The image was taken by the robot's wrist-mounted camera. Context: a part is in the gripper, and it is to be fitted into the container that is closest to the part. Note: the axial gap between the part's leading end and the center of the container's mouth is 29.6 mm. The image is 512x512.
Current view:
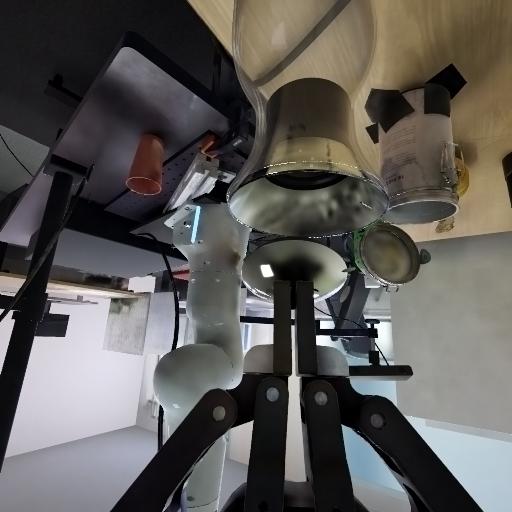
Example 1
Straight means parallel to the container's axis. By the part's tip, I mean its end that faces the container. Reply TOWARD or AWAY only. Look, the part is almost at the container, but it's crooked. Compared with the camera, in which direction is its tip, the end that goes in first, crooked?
AWAY
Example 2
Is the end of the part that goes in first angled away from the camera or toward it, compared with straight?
away
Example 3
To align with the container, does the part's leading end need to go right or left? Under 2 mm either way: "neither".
Right
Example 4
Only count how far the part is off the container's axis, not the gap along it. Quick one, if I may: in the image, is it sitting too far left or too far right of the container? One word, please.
left
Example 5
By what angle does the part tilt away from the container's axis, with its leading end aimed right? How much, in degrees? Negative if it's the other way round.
-1
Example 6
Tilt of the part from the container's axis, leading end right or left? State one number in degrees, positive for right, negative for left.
-1
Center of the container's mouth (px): (303, 211)
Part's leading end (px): (292, 265)
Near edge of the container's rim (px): (306, 171)
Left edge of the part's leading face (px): (249, 265)
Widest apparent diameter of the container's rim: 154 px
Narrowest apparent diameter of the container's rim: 65 px
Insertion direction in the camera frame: [0.05, -0.96, 0.26]
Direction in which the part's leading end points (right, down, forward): [0.08, -0.75, 0.65]
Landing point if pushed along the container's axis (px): (293, 210)
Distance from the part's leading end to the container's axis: 5.4 mm
